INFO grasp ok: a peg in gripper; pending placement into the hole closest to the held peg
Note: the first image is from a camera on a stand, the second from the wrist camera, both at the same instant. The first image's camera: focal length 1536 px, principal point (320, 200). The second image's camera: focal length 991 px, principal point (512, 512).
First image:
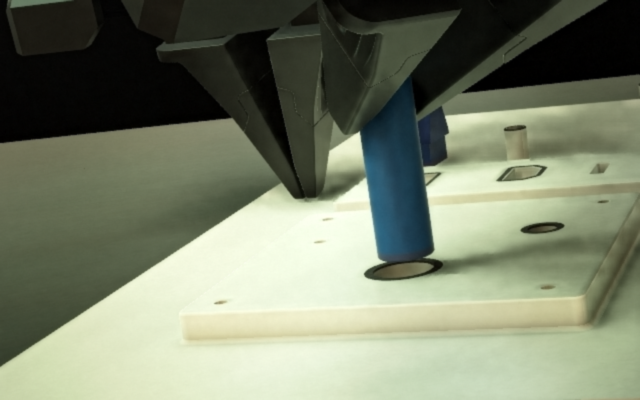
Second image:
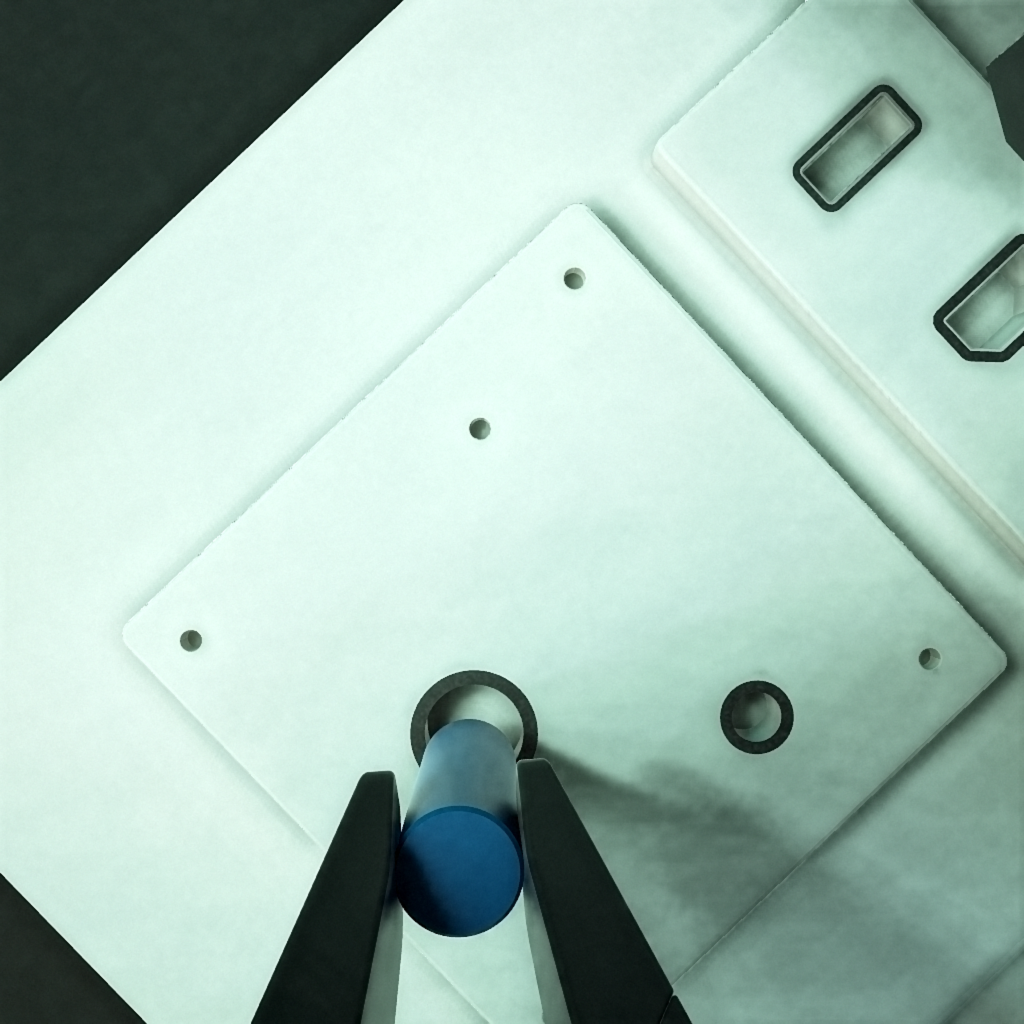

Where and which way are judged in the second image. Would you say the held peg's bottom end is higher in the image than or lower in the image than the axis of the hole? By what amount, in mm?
Lower, 4.1 mm
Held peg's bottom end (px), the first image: (406, 254)
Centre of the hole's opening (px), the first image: (403, 269)
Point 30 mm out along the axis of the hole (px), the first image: (388, 163)
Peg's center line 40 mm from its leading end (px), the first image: (386, 111)
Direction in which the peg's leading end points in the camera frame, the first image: [0.15, 0.97, 0.19]
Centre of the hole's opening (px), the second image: (474, 733)
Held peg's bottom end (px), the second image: (469, 765)
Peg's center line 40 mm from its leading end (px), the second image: (460, 846)
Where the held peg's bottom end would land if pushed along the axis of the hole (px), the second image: (470, 757)
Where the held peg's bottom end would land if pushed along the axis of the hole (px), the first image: (408, 271)
